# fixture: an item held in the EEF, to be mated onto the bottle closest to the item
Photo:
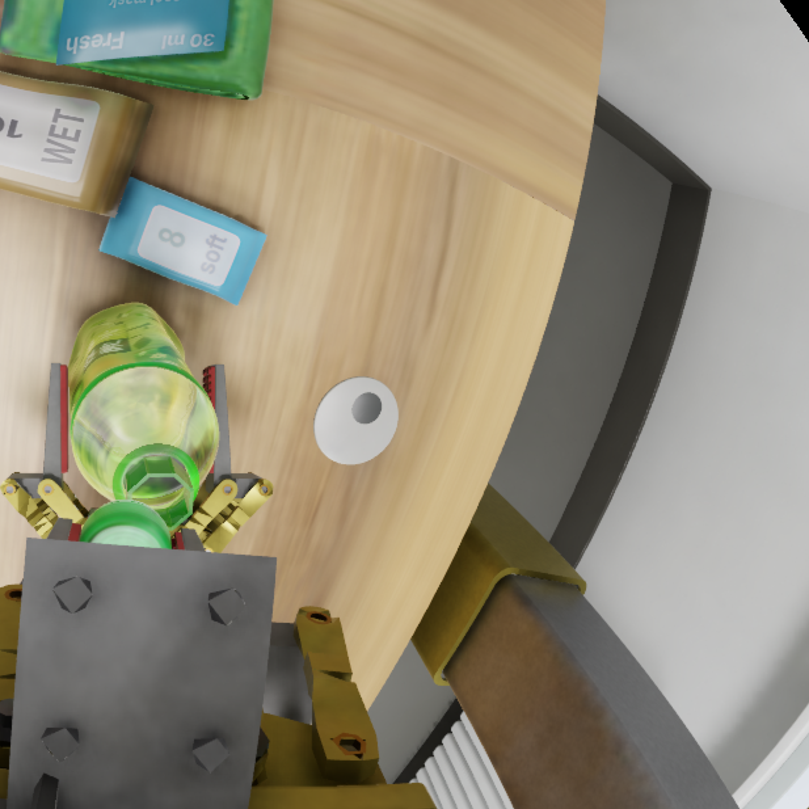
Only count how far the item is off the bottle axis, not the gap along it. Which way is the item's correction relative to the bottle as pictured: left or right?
Right
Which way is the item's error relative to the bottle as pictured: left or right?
Left
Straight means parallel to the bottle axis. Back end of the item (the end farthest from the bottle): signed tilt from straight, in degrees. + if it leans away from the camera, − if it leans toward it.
-10°
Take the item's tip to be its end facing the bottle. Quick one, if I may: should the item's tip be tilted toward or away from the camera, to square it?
Toward
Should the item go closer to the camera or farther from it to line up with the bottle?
Closer
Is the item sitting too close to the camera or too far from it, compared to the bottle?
Too far
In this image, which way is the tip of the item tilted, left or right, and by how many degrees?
Right, 3 degrees
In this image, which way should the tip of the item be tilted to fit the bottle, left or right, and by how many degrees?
Left, 3 degrees
